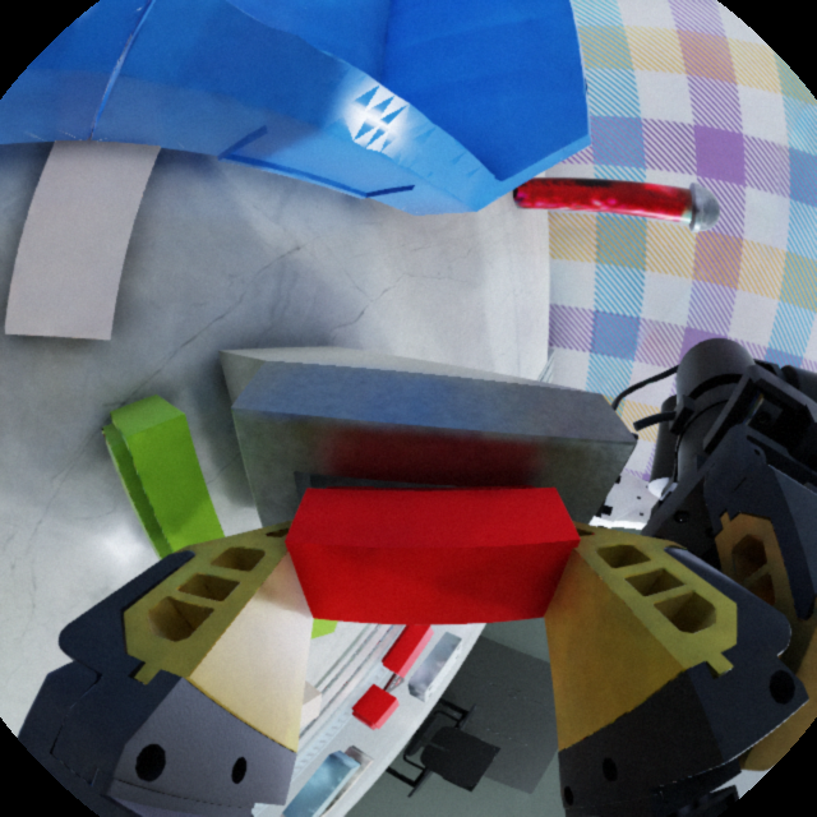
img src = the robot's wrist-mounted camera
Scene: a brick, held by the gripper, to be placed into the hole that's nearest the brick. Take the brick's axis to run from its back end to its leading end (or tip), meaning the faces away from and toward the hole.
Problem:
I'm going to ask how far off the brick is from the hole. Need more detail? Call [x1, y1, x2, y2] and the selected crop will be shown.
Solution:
[160, 340, 600, 780]
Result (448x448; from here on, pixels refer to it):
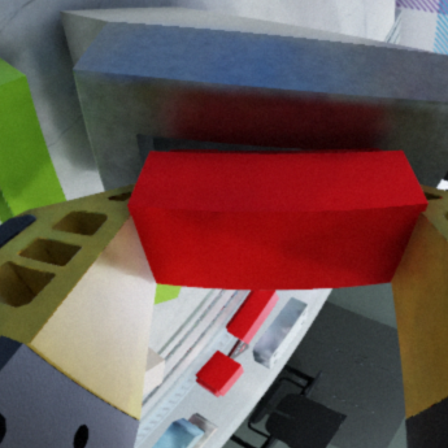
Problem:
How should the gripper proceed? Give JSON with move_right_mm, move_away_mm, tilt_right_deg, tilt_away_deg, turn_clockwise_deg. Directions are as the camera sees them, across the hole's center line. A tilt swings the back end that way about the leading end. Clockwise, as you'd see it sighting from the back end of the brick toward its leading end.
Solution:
{"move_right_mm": -6.9, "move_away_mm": 3.3, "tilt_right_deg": 1, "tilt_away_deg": 9, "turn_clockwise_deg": 7}
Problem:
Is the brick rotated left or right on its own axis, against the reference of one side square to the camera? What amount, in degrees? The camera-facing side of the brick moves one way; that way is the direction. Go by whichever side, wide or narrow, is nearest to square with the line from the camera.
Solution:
3 degrees right
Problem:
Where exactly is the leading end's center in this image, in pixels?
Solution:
(275, 187)
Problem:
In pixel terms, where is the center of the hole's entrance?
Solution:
(251, 183)
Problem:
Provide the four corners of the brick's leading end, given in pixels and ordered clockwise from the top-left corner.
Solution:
(164, 147), (386, 146), (369, 214), (178, 215)
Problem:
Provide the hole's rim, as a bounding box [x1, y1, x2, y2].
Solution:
[136, 133, 373, 216]
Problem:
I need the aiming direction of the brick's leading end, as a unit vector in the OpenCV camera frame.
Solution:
[0.03, -0.42, 0.91]
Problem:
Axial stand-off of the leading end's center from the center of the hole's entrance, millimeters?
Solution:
4.0 mm
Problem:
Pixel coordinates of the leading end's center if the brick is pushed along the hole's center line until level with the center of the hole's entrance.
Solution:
(275, 176)
